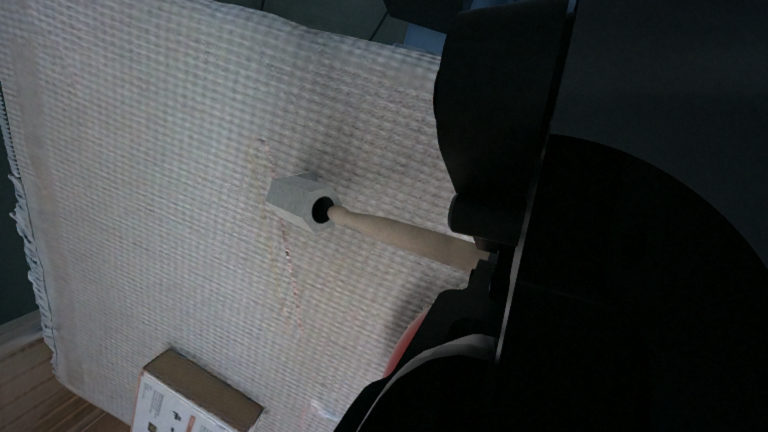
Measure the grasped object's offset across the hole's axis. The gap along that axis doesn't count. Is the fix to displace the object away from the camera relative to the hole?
No

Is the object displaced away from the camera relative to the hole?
Yes

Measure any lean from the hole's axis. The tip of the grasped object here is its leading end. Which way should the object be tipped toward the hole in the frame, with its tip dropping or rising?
rising
